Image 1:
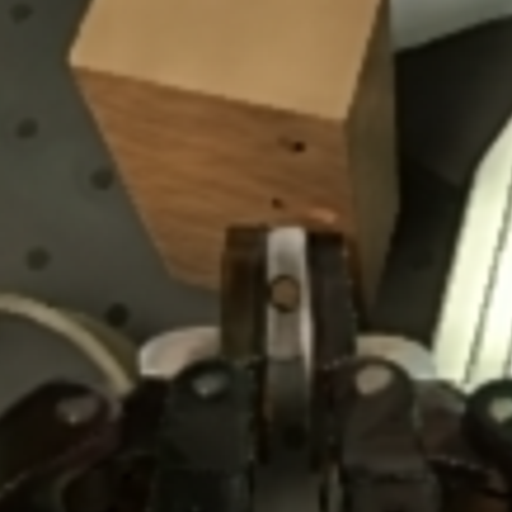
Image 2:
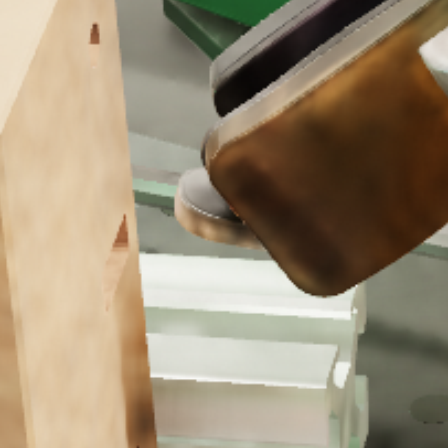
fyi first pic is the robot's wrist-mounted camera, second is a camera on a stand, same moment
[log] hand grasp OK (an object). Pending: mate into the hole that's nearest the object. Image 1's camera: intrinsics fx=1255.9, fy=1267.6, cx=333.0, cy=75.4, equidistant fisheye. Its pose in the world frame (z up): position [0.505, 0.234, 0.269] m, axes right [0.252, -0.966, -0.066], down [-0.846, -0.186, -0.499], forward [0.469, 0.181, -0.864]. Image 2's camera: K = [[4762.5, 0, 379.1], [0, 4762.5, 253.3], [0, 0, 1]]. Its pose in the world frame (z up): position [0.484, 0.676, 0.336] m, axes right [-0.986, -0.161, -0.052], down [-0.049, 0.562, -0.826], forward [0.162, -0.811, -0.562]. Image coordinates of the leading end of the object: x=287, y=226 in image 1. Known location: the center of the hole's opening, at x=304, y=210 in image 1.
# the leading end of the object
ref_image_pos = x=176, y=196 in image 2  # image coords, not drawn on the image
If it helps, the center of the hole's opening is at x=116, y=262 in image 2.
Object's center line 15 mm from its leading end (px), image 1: x=284, y=312
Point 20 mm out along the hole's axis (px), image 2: x=303, y=272
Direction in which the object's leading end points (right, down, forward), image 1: [0.03, -0.98, 0.22]
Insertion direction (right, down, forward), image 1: [0.25, -0.85, 0.47]
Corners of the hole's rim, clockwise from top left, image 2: x=125, y=211, x=129, y=251, x=106, y=314, x=102, y=274
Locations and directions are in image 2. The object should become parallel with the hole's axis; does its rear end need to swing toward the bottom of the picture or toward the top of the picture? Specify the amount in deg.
Up, 7.9 degrees
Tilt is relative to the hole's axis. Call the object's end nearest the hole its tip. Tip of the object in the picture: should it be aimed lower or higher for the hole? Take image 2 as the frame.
lower
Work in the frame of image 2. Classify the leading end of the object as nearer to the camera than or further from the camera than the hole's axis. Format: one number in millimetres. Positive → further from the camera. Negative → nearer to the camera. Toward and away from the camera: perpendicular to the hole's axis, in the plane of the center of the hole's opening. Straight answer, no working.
-5.3
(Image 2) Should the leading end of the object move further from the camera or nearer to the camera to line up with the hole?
Further
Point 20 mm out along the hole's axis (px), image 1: x=275, y=310
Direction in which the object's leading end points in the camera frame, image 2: [-0.97, -0.18, -0.17]
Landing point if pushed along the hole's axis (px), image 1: x=298, y=190
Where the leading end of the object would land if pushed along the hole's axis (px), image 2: x=108, y=193
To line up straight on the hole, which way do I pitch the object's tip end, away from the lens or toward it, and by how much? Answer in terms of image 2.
Away from the lens, 19.2°
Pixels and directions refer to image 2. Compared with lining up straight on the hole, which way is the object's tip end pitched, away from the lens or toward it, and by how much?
Toward the lens, 19.2°
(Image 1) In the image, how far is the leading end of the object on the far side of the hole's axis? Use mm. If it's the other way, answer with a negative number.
-8.6
